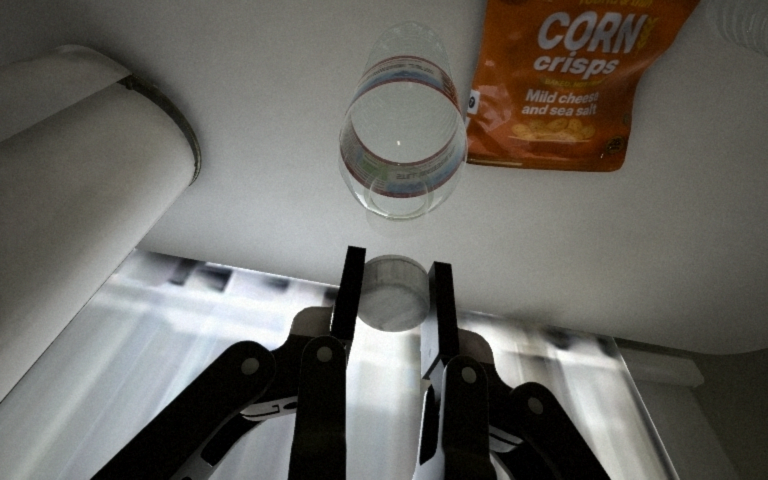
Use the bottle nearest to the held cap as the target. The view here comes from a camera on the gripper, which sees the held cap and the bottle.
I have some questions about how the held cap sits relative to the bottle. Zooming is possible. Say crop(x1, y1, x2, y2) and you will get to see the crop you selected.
crop(290, 100, 510, 320)
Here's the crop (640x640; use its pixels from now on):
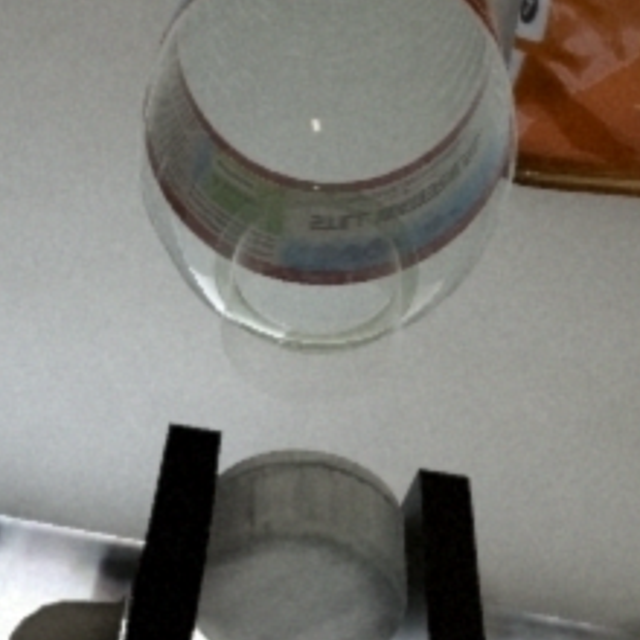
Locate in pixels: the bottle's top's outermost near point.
[322, 188]
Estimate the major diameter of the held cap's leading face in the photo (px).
208
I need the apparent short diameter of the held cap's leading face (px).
148
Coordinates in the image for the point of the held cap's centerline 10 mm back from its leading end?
[297, 584]
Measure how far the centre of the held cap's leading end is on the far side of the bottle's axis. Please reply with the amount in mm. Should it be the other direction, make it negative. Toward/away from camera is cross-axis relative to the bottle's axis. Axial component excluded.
19.4
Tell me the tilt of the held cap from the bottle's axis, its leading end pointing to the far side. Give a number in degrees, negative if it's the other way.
6
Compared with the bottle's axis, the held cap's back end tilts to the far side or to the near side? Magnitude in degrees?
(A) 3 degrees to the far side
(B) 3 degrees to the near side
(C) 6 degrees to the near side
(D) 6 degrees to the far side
C
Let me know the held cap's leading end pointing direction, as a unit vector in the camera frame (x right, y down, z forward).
[0.05, -0.62, 0.79]
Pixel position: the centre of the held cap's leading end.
[299, 528]
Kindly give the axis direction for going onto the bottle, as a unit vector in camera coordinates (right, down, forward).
[0.07, -0.69, 0.72]
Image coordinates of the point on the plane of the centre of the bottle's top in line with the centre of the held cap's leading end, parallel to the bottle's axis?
[310, 377]
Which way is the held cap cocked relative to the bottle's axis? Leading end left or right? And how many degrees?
1 degree left
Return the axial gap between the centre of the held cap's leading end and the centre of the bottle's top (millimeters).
30.6
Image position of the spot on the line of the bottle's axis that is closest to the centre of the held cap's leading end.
[304, 428]
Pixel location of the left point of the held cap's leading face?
[195, 522]
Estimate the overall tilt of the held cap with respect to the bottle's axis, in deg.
6
